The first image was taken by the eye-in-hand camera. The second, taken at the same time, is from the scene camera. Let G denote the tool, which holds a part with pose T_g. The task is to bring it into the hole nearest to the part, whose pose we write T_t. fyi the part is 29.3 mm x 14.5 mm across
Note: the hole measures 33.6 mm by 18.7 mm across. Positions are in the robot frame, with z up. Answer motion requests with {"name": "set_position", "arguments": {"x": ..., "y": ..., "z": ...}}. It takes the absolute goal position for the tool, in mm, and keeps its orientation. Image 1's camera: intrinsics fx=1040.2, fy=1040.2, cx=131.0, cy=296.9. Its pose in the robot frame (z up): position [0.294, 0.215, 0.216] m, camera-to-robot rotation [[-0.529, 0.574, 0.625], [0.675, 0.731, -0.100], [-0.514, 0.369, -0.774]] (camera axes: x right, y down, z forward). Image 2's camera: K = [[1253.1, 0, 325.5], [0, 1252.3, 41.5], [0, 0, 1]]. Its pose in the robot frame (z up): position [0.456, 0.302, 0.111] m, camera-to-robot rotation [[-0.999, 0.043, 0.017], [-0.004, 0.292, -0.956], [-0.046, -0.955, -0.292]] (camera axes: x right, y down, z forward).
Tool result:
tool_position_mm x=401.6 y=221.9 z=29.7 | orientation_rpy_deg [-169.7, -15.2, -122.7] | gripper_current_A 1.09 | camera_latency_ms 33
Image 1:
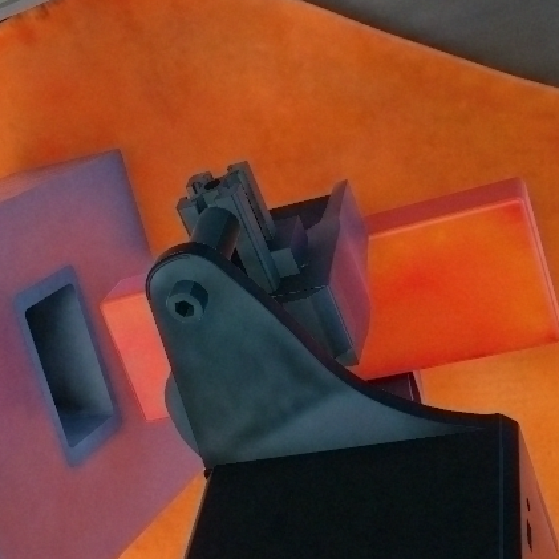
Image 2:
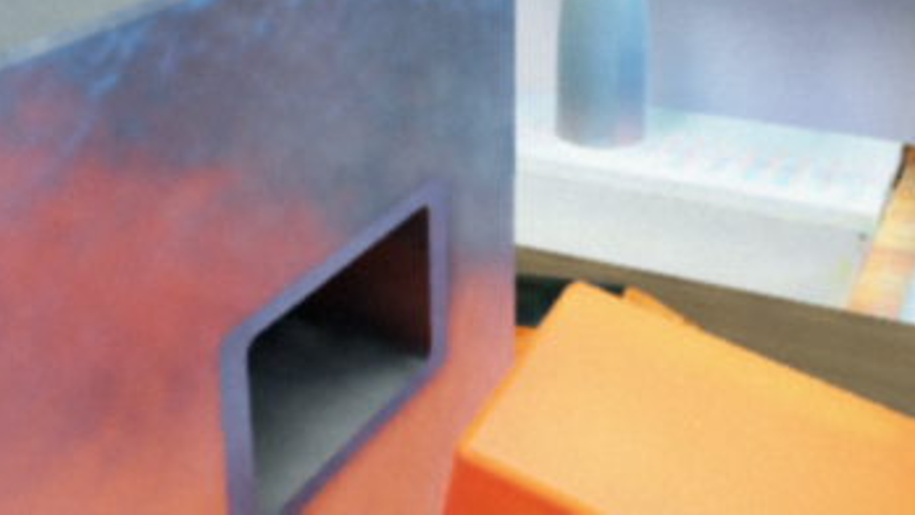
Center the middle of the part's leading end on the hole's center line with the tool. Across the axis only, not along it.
{"name": "set_position", "arguments": {"x": 402.1, "y": 222.7, "z": 32.1}}
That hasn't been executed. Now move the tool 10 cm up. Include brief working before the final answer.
Now at x=401.6 y=221.9 z=29.7
Move by x=0.0 y=0.0 z=100.0
x: 401.6 + 0.0 = 401.6
y: 221.9 + 0.0 = 221.9
z: 29.7 + 100.0 = 129.7
So: {"name": "set_position", "arguments": {"x": 401.6, "y": 221.9, "z": 129.7}}
